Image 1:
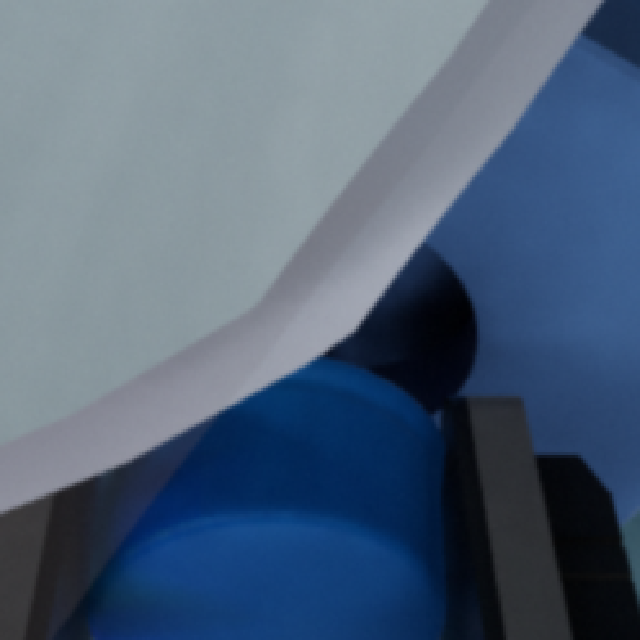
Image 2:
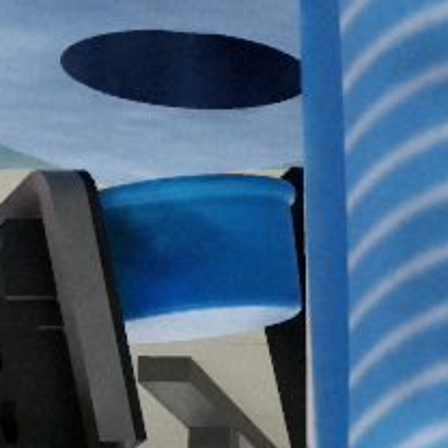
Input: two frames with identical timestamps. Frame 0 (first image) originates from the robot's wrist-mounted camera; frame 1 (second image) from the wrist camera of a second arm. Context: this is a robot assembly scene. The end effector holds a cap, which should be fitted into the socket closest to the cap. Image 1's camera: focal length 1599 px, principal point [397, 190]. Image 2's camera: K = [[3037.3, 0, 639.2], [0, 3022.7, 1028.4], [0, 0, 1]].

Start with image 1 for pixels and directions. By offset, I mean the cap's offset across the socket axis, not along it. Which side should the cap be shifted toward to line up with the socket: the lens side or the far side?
the lens side
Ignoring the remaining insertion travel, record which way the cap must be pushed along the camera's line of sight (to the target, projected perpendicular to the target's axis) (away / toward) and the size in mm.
Toward, 3 mm
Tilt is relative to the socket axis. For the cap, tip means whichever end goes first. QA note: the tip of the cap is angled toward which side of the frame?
Left
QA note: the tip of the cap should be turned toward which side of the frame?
Right
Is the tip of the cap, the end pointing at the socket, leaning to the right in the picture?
No
